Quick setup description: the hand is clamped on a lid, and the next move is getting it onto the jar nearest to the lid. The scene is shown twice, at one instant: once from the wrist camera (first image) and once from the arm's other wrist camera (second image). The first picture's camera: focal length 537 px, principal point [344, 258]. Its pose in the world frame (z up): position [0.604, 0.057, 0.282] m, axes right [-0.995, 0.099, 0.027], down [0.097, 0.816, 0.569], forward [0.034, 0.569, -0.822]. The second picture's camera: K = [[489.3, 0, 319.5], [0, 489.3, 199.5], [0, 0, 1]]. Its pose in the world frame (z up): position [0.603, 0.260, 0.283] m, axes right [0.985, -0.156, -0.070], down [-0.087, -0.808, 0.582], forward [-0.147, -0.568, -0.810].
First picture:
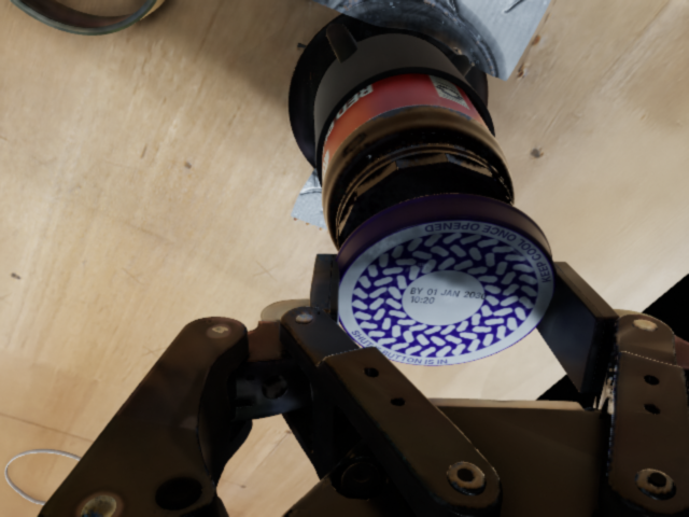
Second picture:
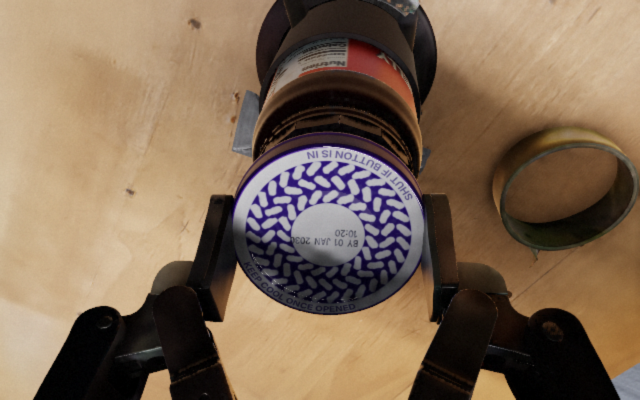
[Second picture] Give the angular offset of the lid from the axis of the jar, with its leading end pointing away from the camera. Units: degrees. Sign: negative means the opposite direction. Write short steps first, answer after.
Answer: If it were straight, the lid would be seen about 39° from end-on
It's seen about 29° from end-on
Its rear end leans 39 - 29 = 10° toward the camera, so its leading end points away from the camera
So: 10
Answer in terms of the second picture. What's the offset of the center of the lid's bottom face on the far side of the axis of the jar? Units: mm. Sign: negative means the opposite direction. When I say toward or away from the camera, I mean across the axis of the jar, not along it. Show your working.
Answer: The second picture: leading end at [328, 223], jar at [332, 194]
The first picture: leading end at [439, 279], jar at [428, 243]
Let g be the gap along the axis, d the offset away from the second picture's camera, and s the offset to the right in the second picture
s ≈ -0.7 mm
In the second picture it looks 9.9 mm out along the axis: 0.58 g + 0.82 d = 9.9
In the first picture it looks 11.2 mm out along the axis: 0.57 g - 0.75 d - 0.34 s = 11.2
Solving: g = 18.2 mm, d = -0.8 mm
So: -0.8
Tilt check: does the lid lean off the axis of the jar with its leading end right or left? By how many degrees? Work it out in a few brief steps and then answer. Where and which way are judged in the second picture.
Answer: Leading end at [328, 223]
10 mm back along its center line: [327, 238]
If it were straight, that would be at [326, 242]
The difference has a component of 0.6 px right
At about 3.09 px/mm, that's 0.6 / 3.09 = 0.2 mm
Its rear end leans asin(0.2 / 10) = 1° that way, so its leading end points left
So: Left, 1°
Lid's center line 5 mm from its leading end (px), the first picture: [441, 291]
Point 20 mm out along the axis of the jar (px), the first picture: [438, 280]
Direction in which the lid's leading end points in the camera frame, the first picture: [0.01, -0.69, 0.72]
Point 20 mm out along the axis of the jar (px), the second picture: [330, 228]
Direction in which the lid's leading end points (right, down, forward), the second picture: [0.04, -0.45, 0.89]
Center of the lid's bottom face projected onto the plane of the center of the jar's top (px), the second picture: [331, 192]
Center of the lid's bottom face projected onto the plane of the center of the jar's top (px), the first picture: [430, 246]
